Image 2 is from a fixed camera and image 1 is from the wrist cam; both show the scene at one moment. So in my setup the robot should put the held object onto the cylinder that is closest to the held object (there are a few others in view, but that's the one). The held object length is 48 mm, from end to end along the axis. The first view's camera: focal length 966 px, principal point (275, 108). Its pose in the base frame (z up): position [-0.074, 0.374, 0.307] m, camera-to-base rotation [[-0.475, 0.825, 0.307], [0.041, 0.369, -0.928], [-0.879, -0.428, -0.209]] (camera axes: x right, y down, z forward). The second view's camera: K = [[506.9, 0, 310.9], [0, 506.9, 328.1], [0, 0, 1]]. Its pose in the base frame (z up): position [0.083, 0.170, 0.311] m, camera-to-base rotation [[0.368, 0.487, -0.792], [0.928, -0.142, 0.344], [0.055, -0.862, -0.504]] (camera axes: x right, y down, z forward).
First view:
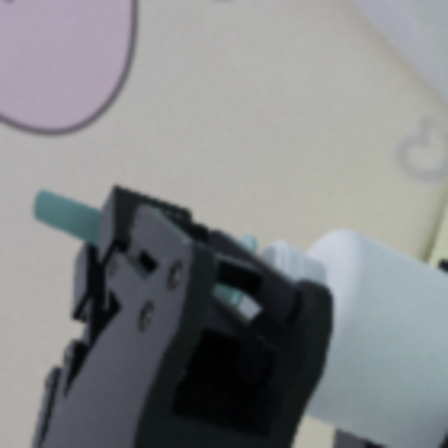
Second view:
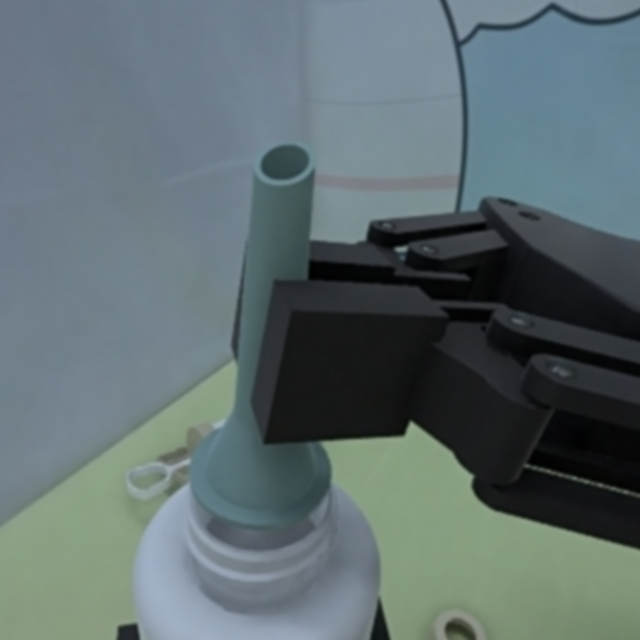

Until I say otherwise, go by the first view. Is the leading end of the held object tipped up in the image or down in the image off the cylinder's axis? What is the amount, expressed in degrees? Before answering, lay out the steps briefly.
Leading end at (235, 281)
30 mm back along its center line: (111, 232)
If it were straight, that would be at (113, 227)
The difference has a component of 5.6 px down in the image
At about 4.67 px/mm, that's 5.6 / 4.67 = 1.2 mm
Its rear end leans asin(1.2 / 30) = 2° that way, so its leading end points up in the image
Final answer: up, 2 degrees
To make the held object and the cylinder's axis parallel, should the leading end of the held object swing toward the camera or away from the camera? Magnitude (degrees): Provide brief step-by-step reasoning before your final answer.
If it were straight, the held object would be seen about 76° from end-on
It's seen about 74° from end-on
Its rear end leans 76 - 74 = 2° toward the camera, so its leading end points away from the camera
Final answer: toward, 2 degrees
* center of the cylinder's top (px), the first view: (254, 289)
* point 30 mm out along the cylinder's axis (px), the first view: (133, 236)
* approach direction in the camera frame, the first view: [0.88, 0.43, 0.21]
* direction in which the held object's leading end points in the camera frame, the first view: [0.89, 0.39, 0.24]
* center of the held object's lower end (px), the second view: (261, 470)
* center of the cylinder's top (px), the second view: (261, 491)
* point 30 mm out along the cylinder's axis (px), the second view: (263, 328)
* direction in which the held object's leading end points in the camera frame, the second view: [-0.10, 0.86, 0.50]
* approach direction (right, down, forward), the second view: [-0.05, 0.86, 0.50]
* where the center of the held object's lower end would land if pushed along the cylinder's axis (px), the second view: (261, 491)
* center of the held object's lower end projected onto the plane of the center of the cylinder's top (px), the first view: (253, 289)
